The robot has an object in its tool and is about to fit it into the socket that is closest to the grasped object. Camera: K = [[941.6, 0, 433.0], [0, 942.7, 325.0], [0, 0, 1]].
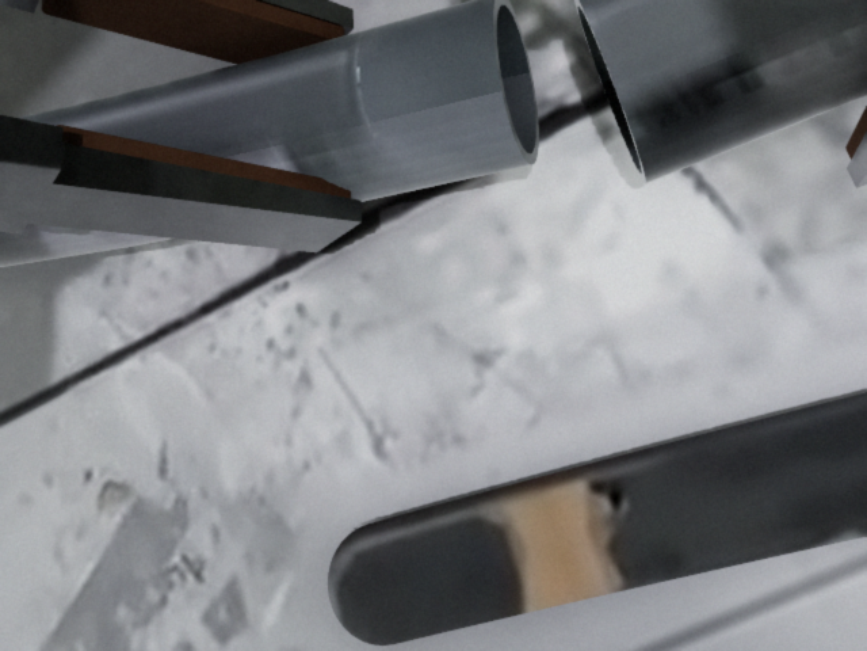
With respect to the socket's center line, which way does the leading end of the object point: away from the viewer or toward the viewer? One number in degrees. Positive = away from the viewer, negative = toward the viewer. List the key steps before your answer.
If it were straight, the object would be seen about 92° from end-on
It's seen about 101° from end-on
Its back end leans 101 - 92 = 9° away from the viewer, so its leading end points toward the viewer
Answer: -9
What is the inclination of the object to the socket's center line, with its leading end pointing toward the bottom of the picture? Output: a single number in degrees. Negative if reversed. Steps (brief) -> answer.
Leading end at [518, 80]
50 mm back along its center line: [241, 141]
If it were straight, that would be at [244, 202]
The difference has a component of 58.7 px toward the top of the picture
At about 5.95 px/mm, that's 58.7 / 5.95 = 9.9 mm
Its back end leans asin(9.9 / 50) = 11° that way, so its leading end points toward the bottom of the picture
Answer: 11
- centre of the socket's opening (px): [612, 89]
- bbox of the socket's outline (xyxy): [580, 4, 644, 172]
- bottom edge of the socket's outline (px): [644, 172]
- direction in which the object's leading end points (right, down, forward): [0.94, -0.13, -0.31]
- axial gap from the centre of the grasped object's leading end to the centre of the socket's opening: 13.5 mm
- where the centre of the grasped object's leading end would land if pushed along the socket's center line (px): [598, 44]
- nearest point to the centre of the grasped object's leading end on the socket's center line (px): [536, 122]
